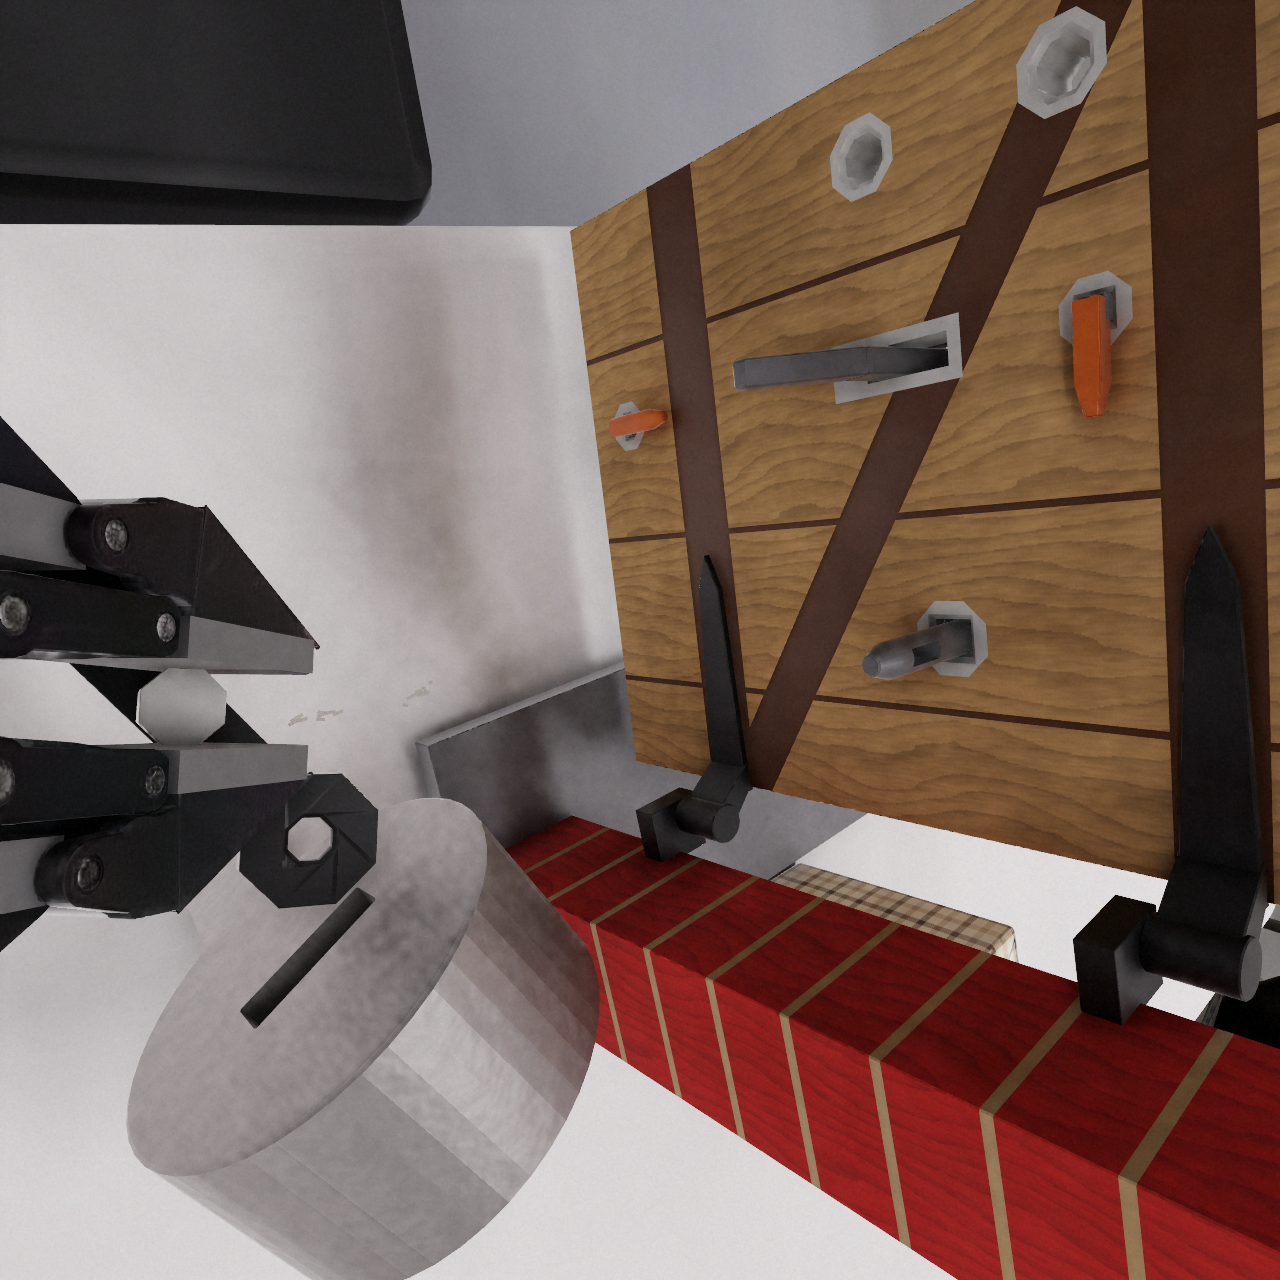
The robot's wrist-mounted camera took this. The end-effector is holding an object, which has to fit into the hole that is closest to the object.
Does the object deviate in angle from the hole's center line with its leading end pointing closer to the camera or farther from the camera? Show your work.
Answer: If it were straight, the object would be seen about 64° from end-on
It's seen about 74° from end-on
Its tail end leans 74 - 64 = 10° farther from the camera, so its leading end points closer to the camera
=> closer
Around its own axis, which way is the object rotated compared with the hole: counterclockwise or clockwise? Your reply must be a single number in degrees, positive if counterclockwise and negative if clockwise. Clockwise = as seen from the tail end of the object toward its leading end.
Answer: -3
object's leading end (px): [353, 881]
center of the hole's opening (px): [309, 953]
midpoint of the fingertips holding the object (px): [236, 708]
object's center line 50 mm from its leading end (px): [171, 704]
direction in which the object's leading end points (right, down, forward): [0.60, 0.75, 0.28]
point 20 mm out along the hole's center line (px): [241, 890]
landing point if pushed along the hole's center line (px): [368, 896]
